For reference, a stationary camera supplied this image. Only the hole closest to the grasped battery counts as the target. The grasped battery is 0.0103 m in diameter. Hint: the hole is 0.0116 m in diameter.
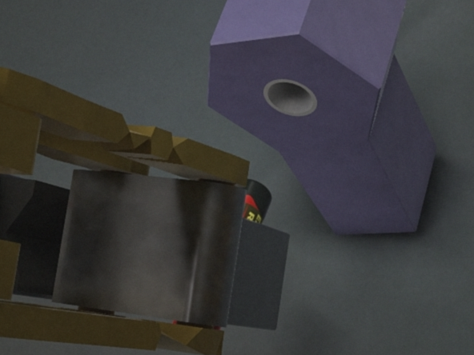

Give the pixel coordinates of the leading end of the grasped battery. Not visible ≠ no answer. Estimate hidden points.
(253, 189)

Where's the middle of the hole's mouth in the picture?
(290, 97)

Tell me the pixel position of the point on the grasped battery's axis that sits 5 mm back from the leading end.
(246, 204)

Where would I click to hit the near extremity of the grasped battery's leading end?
(257, 176)

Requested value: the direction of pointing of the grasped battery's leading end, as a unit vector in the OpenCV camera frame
[0.29, -0.73, 0.63]

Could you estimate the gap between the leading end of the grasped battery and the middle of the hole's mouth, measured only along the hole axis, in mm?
24 mm

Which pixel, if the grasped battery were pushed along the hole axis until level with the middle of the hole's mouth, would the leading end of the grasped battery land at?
(279, 114)

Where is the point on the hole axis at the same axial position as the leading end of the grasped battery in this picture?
(264, 173)

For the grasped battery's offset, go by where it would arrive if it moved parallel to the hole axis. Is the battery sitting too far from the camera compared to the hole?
Yes

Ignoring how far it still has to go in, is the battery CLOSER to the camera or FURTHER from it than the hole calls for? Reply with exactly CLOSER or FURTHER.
FURTHER

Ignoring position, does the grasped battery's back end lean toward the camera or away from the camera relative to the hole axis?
toward

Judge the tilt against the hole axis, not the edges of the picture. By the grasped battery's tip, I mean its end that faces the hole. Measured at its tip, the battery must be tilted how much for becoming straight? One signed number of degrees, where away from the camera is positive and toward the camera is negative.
-5°
